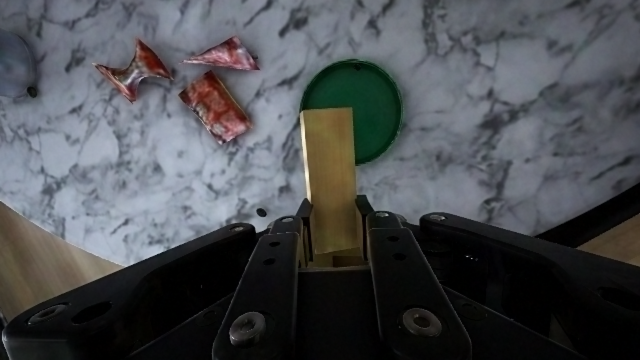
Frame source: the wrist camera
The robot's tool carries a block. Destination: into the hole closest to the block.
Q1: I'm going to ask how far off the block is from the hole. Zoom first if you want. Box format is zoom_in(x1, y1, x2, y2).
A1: zoom_in(190, 50, 500, 360)
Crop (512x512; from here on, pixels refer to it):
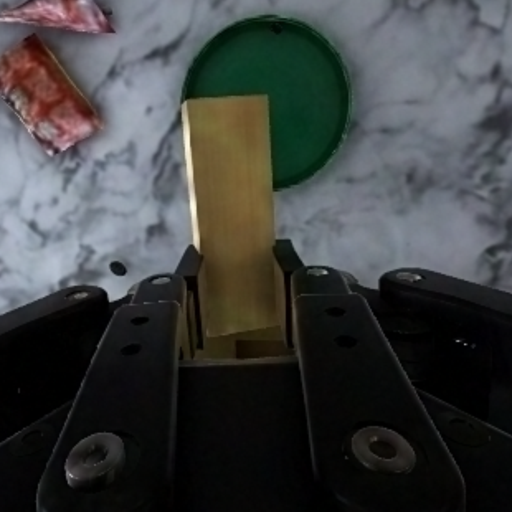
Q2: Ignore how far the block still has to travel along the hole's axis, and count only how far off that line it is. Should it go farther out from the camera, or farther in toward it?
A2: Farther out from the camera, 7 mm.
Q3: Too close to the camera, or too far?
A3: Too close.
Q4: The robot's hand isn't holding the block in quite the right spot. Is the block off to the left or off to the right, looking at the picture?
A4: It's off to the left.
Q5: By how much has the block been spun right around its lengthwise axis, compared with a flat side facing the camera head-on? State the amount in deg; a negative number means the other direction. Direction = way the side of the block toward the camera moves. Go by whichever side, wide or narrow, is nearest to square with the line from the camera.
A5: 13
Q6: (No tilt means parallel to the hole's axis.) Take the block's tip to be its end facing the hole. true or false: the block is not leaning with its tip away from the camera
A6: true
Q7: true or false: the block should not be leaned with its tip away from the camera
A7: false
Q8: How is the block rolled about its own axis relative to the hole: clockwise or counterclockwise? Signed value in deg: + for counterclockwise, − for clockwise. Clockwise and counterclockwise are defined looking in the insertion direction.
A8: 20
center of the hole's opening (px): [266, 355]
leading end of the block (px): [239, 322]
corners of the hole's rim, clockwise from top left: [234, 339], [298, 340], [302, 372], [231, 370]
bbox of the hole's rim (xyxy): [231, 339, 302, 372]
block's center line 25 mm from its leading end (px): [234, 254]
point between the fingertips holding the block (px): [240, 269]
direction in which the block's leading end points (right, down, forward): [0.08, 0.98, 0.19]
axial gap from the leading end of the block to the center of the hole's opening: 23 mm
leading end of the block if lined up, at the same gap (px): [263, 307]
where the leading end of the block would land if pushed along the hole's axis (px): [243, 370]
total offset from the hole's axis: 12 mm
